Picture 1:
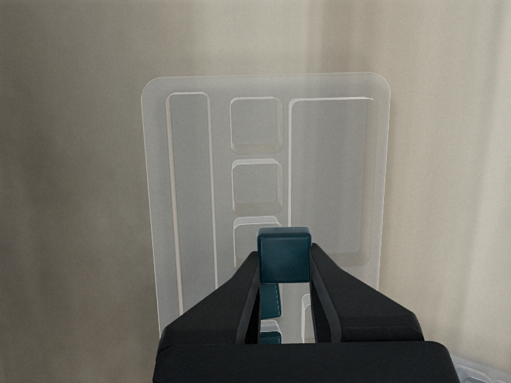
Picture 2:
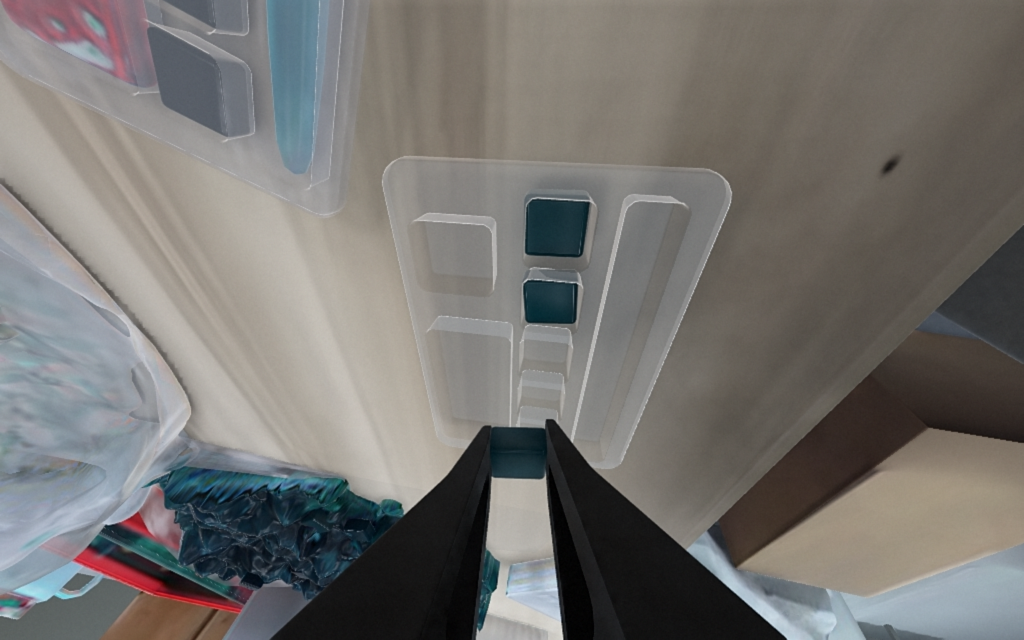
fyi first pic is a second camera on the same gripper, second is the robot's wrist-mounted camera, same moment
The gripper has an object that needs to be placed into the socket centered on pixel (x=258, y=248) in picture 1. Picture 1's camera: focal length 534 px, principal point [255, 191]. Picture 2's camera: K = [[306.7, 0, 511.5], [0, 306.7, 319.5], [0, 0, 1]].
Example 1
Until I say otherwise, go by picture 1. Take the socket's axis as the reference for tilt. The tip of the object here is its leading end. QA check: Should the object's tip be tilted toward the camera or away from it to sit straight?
The tip should be tilted 3° toward the camera.
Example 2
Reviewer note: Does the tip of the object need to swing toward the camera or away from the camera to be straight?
The tip needs to swing 3° toward the camera.
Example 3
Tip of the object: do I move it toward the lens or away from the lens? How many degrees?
Toward the lens, 3°
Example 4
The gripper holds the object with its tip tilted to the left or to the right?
The tip is tilted to the right.
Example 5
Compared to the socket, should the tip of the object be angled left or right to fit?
Left.
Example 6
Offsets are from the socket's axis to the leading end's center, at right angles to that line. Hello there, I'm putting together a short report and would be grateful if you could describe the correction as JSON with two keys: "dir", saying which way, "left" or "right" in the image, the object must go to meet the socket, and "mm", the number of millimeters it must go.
{"dir": "left", "mm": 9.9}
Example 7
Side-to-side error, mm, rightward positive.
9.9 mm
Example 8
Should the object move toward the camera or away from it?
away
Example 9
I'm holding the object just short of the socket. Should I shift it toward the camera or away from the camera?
I should shift it away from the camera.
